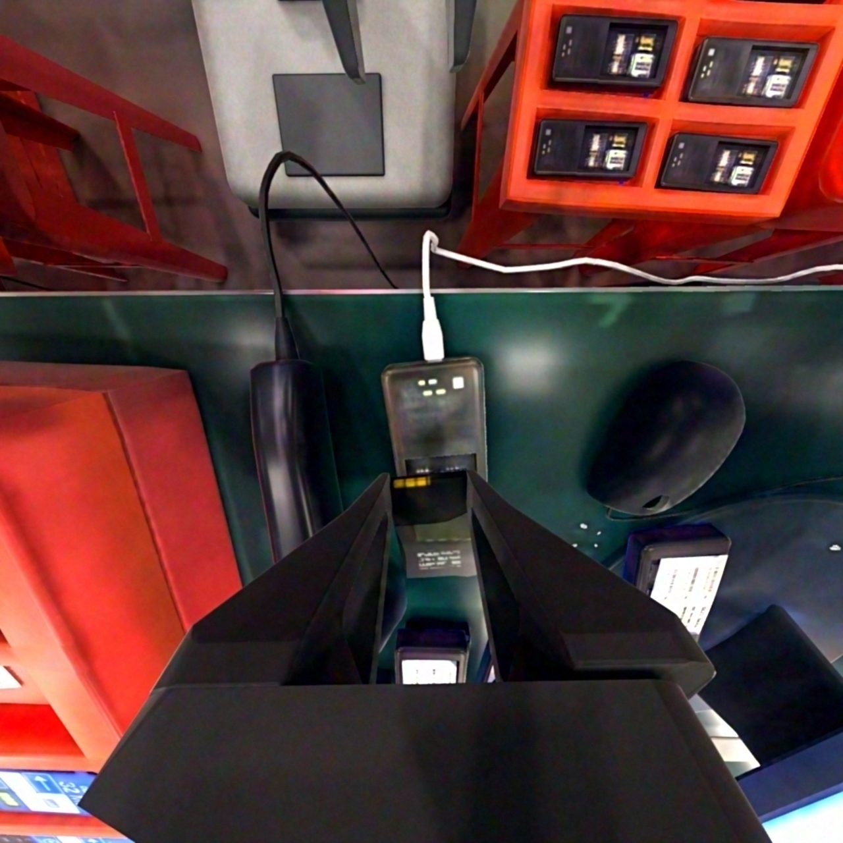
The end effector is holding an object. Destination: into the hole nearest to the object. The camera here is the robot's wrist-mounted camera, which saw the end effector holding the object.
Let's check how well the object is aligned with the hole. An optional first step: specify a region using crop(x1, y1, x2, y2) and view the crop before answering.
crop(320, 340, 570, 590)
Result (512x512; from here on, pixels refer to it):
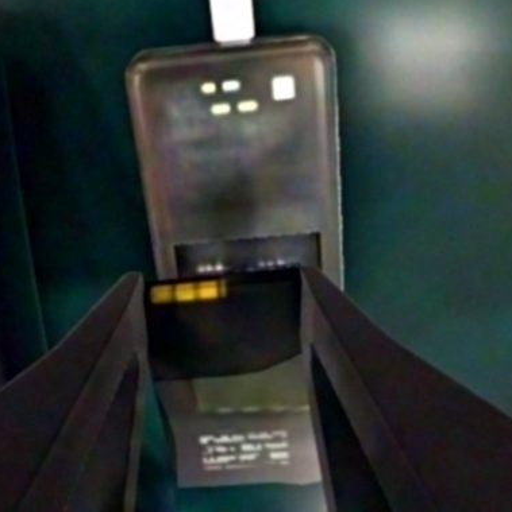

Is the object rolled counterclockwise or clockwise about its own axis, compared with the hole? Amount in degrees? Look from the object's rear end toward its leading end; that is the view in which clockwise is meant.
1° counterclockwise

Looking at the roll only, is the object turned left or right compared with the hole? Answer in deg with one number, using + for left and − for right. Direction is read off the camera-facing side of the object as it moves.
1

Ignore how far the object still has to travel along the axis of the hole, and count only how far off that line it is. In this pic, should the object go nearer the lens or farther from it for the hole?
Farther

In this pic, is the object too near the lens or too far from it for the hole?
Too near

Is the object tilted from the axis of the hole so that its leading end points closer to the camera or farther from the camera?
closer

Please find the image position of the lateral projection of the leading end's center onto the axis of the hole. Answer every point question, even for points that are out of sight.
(262, 398)

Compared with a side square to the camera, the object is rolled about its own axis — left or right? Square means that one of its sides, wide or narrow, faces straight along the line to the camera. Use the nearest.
left

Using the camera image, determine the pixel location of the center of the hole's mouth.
(255, 331)

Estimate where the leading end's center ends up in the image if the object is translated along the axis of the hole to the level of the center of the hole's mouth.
(230, 304)

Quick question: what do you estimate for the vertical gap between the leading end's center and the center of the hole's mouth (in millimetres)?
23.9

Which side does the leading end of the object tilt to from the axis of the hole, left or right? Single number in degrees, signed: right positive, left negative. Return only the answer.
0

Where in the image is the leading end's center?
(232, 368)

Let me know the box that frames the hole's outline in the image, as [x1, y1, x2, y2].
[171, 230, 329, 418]

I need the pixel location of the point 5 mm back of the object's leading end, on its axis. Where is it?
(233, 386)

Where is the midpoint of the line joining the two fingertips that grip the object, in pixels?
(221, 293)

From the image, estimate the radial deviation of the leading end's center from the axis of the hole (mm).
10.7
